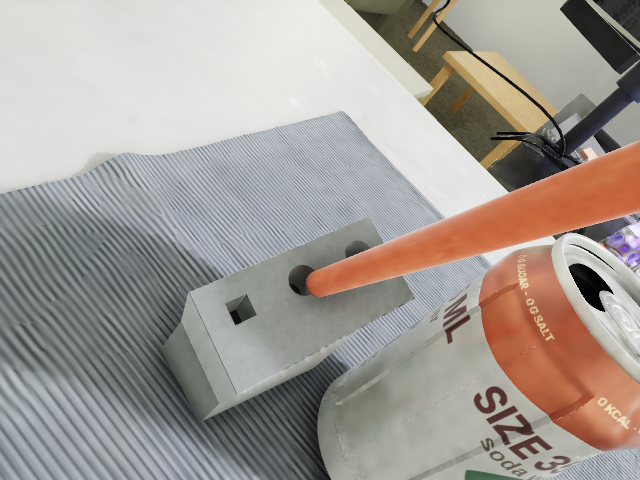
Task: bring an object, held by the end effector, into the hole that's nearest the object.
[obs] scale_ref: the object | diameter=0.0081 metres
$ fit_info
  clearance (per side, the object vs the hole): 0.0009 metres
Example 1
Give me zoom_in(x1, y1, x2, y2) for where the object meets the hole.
zoom_in(250, 250, 350, 350)
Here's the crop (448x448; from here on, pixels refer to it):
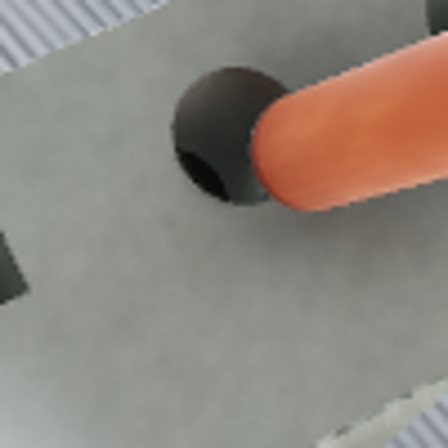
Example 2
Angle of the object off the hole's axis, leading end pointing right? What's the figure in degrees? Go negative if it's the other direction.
-5
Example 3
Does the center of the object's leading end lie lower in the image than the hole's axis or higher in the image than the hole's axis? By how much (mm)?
1.1 mm lower
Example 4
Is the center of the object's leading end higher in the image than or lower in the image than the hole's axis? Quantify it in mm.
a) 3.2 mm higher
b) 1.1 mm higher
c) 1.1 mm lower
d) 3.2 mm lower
c
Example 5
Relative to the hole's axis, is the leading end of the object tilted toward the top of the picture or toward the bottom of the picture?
Up
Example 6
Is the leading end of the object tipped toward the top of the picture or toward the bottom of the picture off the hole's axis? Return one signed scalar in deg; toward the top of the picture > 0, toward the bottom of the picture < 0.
+8
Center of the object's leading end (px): [302, 153]
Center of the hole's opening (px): [241, 135]
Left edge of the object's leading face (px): [247, 147]
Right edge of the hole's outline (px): [309, 141]
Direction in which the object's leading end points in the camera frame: [-0.38, 0.21, 0.90]
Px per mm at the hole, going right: 14.0
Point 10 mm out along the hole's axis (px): [284, 91]
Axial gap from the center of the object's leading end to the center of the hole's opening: 0.7 mm
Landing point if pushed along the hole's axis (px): [299, 156]
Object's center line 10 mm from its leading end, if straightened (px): [349, 111]
